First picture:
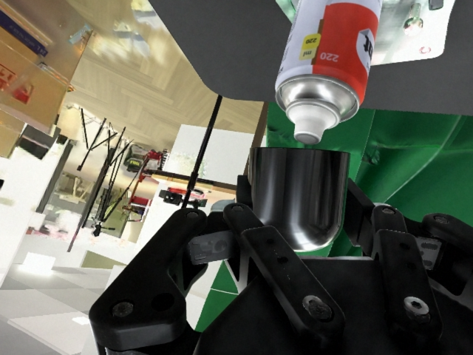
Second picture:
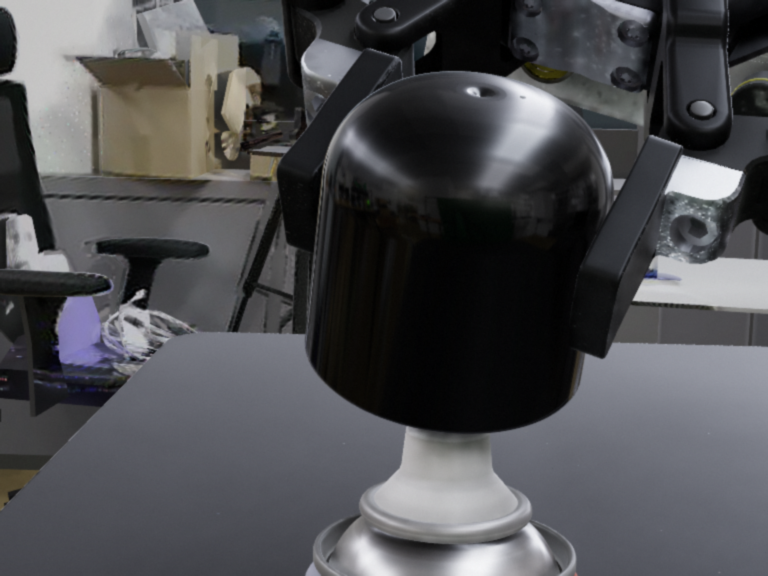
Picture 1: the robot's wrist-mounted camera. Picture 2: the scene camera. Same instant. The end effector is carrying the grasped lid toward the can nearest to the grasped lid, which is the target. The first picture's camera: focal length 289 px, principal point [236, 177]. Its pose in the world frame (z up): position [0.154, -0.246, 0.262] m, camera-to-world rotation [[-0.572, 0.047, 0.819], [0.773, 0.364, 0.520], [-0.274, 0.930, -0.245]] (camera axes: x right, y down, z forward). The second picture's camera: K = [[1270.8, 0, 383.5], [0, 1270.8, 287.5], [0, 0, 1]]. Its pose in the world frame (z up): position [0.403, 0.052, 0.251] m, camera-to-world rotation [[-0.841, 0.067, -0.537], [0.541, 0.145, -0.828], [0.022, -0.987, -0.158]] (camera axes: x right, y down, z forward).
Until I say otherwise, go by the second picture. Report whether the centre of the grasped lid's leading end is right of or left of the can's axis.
Left
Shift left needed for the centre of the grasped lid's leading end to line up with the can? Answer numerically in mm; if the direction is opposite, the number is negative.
-1.3
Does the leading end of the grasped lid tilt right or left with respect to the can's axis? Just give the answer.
Left
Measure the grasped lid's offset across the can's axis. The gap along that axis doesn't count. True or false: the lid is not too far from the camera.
False
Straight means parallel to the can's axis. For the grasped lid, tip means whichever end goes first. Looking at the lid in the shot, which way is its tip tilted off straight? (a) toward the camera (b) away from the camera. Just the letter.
b
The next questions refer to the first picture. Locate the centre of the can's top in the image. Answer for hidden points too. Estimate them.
[306, 139]
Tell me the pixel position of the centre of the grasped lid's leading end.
[298, 150]
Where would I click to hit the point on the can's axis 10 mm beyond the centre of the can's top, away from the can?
[303, 154]
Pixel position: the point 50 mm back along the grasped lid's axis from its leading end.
[291, 241]
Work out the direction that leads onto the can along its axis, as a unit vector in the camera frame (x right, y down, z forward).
[0.27, -0.93, 0.24]
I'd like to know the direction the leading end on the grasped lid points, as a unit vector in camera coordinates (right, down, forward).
[0.06, -1.00, -0.05]
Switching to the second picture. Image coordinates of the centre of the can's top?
[447, 424]
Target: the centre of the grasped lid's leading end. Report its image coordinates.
[443, 351]
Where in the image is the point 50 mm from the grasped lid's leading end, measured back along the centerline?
[479, 108]
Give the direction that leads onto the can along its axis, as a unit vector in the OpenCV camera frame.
[-0.02, 0.99, 0.16]
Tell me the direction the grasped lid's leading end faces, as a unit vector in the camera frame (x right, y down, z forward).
[-0.10, 0.86, 0.50]
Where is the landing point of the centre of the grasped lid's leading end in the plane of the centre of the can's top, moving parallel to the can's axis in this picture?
[441, 411]
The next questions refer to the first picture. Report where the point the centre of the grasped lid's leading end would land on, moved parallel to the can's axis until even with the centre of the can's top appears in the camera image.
[303, 131]
